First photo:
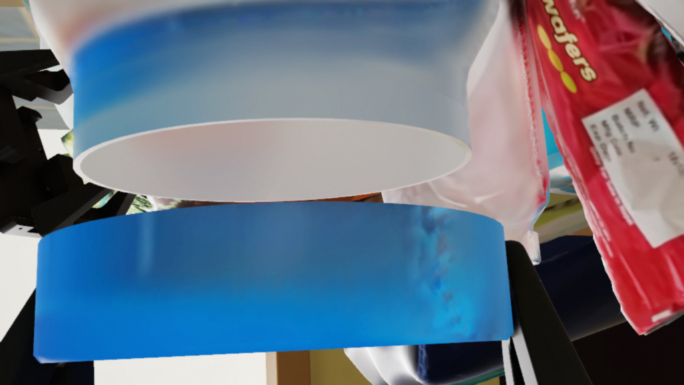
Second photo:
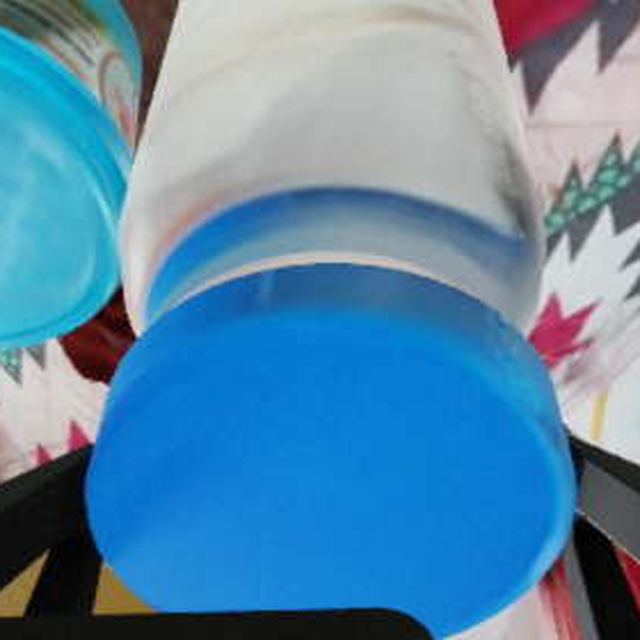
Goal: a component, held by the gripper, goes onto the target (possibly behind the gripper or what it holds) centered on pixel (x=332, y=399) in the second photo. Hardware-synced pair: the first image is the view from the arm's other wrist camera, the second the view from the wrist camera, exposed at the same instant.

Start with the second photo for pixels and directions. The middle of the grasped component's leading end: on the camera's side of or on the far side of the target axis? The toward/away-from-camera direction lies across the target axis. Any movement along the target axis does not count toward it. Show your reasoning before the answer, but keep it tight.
The second photo: leading end at (334, 441), target at (332, 399)
The first photo: leading end at (278, 246), target at (277, 170)
Let g be the gap along the axis, d the offset away from the second photo's camera, and s the offset to the right in the second photo
s ≈ 0.5 mm
In the second photo it looks 7.2 mm out along the axis: 0.74 g + 0.67 d = 7.2
In the first photo it looks 13.4 mm out along the axis: 0.98 g + 0.2 d - 0.03 s = 13.4
Solving: g = 14.8 mm, d = -5.6 mm
Answer: Camera's side

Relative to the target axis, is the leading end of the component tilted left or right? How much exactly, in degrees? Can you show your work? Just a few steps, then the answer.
Leading end at (334, 441)
10 mm back along its center line: (333, 486)
If it were straight, that would be at (333, 488)
The difference has a component of 0.2 px right
At about 6.05 px/mm, that's 0.2 / 6.05 = 0.0 mm
Its back end leans asin(0.0 / 10) = 0° that way
Answer: 0 deg

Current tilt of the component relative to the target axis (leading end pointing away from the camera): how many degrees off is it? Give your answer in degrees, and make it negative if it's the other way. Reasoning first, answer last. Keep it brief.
If it were straight, the component would be seen about 50° from end-on
It's seen about 47° from end-on
Its back end leans 50 - 47 = 3° towards the camera, so its leading end points away from the camera
Answer: 3
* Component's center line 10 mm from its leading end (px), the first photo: (279, 303)
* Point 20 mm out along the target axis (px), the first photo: (281, 278)
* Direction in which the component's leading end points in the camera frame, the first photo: [-0.05, -0.98, 0.21]
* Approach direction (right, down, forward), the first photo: [-0.05, -0.98, 0.17]
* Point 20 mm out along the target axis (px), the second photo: (330, 485)
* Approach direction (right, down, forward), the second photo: [-0.03, -0.65, 0.76]
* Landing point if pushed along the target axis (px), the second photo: (335, 378)
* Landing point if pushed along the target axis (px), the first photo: (275, 164)

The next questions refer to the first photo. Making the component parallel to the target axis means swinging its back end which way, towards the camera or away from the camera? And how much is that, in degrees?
2 deg away

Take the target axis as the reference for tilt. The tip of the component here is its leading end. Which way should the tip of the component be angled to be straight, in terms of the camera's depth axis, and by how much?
Toward the camera, 2°
